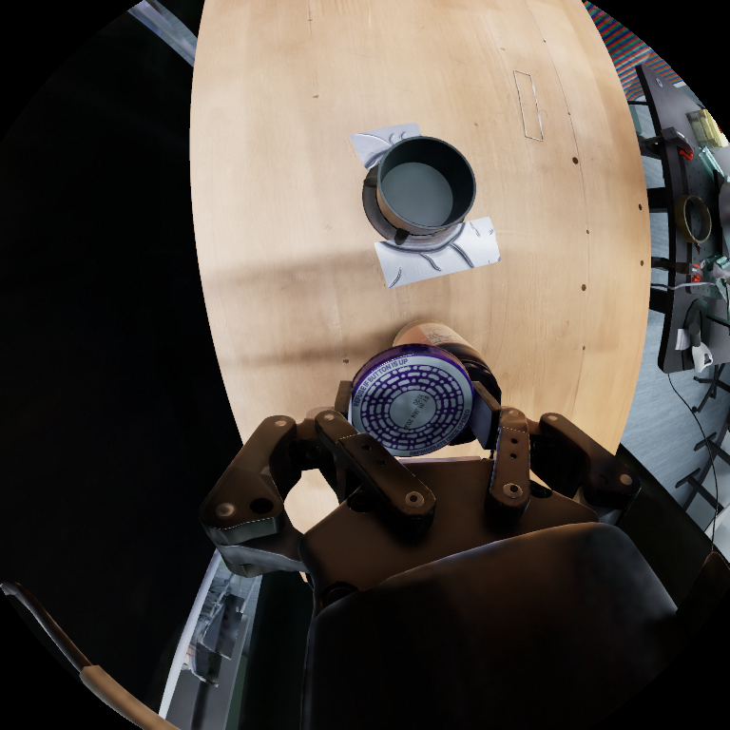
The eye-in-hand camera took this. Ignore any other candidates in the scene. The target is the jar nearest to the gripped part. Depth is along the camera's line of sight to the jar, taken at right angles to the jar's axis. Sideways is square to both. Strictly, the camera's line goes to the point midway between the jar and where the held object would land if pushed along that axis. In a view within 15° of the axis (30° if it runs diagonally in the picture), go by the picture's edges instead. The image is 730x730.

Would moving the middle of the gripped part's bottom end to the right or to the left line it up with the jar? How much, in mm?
right, 24.8 mm
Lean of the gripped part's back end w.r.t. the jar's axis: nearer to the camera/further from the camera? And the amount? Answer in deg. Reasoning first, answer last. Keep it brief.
If it were straight, the gripped part would be seen about 29° from end-on
It's seen about 35° from end-on
Its back end leans 35 - 29 = 6° further from the camera, so its leading end points nearer to the camera
Answer: further, 6°
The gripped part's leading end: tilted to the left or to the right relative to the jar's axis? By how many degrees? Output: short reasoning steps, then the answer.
Leading end at (410, 401)
10 mm back along its center line: (413, 412)
If it were straight, that would be at (413, 410)
The difference has a component of 1.2 px to the left
At about 1.99 px/mm, that's 1.2 / 1.99 = 0.6 mm
Its back end leans asin(0.6 / 10) = 3° that way, so its leading end points to the right
Answer: right, 3°
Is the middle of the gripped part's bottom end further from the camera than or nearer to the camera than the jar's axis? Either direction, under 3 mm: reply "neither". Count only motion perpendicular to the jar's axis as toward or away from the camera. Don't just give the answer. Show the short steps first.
Leading end at (410, 401), jar at (461, 409)
Gap along the axis ≈ 25.8 mm
Pushed straight on, it lands at (404, 382)
Its miss has a component of 50.0 px nearer to the camera
Scale that way ≈ 1.37 px/mm
Offset = 50.0 / 1.37 = 36.5 mm
Answer: nearer
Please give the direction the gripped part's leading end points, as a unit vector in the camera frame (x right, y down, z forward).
[0.00, -0.45, 0.89]
